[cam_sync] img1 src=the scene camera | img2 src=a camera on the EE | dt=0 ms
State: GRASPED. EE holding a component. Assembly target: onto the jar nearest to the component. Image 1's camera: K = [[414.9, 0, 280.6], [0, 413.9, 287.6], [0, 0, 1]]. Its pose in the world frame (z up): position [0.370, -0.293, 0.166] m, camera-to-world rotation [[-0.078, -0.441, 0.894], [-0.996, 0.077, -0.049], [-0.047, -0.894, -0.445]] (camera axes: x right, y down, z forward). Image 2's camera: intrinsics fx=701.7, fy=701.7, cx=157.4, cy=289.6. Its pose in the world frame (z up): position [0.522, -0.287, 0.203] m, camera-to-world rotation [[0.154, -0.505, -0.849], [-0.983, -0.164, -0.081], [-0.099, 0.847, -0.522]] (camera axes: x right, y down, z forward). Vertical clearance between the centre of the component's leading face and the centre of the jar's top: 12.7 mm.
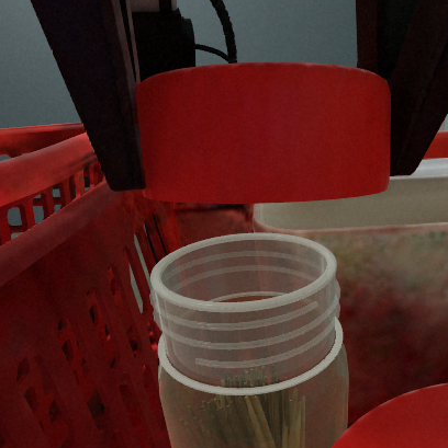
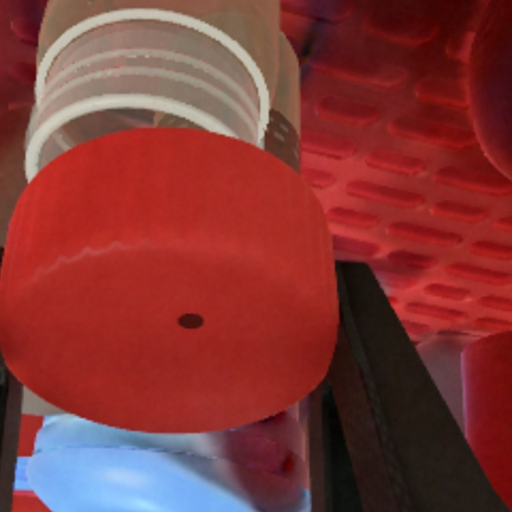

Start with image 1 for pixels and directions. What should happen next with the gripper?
Tilt the component's tail end 7.9° nearer to the camera, pivoting on its leading end. Move the component 5 mm to the left and 3 mm nearer to the camera. Then slide it straight on.
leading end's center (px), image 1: (266, 188)
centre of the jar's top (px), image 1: (244, 261)
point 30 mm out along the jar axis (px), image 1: (227, 83)
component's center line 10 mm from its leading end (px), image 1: (264, 129)
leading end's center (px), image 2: (169, 254)
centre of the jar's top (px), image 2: (140, 187)
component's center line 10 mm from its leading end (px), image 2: (166, 312)
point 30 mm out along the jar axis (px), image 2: (113, 372)
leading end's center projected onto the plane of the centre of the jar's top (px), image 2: (177, 182)
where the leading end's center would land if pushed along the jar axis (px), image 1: (270, 254)
